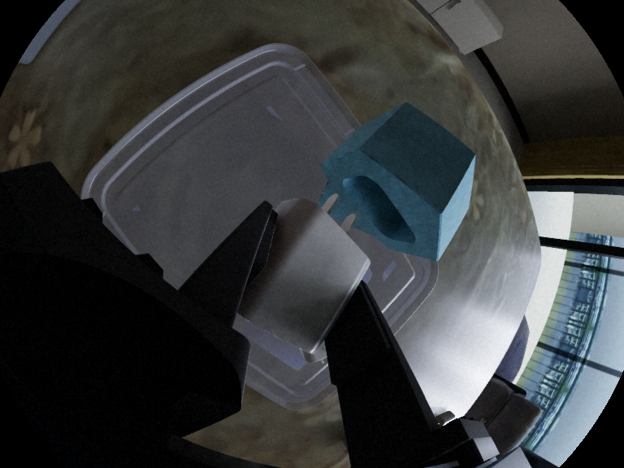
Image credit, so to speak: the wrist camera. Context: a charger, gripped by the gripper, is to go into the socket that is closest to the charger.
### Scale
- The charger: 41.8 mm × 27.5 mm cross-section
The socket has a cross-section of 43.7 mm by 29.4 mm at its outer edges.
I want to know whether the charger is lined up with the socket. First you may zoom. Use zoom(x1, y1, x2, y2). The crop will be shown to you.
zoom(100, 0, 480, 380)
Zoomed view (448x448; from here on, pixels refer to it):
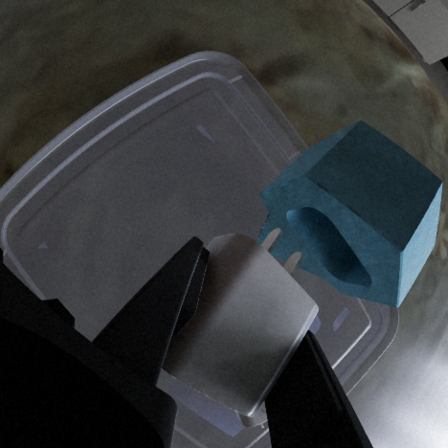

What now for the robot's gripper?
Swing the charger's tail end 8° left and 7° farther from the camera, pivoting on its leading end. Twist it 7° counterclockwise, as seen from its tail end. Shift the charger 14 mm right and 10 mm farther from the camera. Then push it straight in.

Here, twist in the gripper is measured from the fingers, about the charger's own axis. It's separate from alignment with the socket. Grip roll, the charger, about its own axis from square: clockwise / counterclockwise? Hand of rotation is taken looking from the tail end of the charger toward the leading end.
clockwise

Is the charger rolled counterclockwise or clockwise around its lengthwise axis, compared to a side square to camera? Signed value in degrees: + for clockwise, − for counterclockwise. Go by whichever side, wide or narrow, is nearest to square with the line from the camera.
31
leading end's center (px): (289, 241)
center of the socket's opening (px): (329, 249)
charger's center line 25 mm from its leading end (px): (252, 297)
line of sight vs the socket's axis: 65°
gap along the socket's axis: 13 mm
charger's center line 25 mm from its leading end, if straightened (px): (243, 292)
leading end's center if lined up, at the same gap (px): (310, 271)
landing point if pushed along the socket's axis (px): (310, 218)
